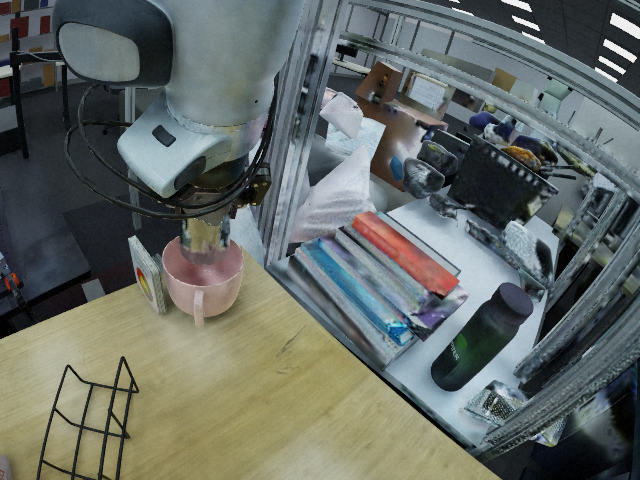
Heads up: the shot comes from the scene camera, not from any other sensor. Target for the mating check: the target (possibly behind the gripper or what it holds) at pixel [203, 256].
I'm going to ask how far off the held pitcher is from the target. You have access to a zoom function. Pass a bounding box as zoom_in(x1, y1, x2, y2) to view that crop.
zoom_in(120, 160, 270, 310)
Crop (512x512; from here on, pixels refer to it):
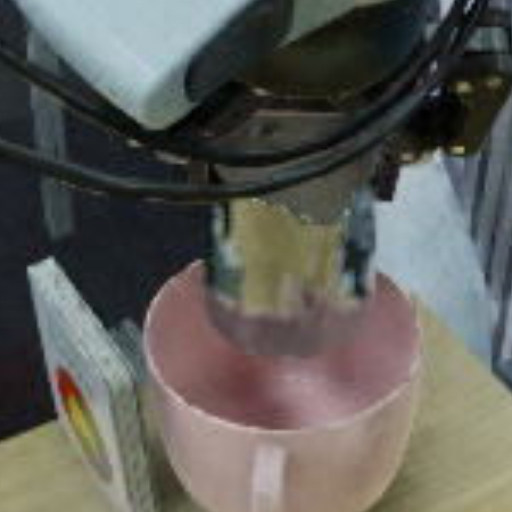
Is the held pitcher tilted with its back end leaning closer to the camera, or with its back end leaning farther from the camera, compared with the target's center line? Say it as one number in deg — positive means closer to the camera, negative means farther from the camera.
7.8
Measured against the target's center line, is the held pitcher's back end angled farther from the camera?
No
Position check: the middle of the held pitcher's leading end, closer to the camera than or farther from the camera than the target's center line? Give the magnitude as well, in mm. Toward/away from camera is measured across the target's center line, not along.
Hard to tell from this view: probably between 6.0 mm farther and 16.0 mm farther. I'd look again from closer, or from another side.
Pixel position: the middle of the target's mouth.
(283,327)
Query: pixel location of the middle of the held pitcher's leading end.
(287,291)
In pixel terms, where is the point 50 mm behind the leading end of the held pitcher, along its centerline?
(290,209)
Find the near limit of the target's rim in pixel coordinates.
(284,430)
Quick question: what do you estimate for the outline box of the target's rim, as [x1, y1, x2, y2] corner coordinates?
[148, 243, 419, 429]
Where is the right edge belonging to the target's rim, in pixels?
(418,328)
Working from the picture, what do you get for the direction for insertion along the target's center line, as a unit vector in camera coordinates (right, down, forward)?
[-0.23, 0.77, 0.59]
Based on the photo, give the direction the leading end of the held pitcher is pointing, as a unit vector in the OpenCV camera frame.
[-0.28, 0.68, 0.68]
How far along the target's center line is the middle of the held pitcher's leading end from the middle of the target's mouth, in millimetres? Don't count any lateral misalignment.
13.1 mm
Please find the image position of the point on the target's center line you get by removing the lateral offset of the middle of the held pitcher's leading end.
(283,305)
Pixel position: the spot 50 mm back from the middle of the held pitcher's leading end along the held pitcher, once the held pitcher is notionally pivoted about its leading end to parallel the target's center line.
(289,198)
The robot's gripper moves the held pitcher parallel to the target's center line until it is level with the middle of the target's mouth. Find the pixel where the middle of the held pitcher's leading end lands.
(287,313)
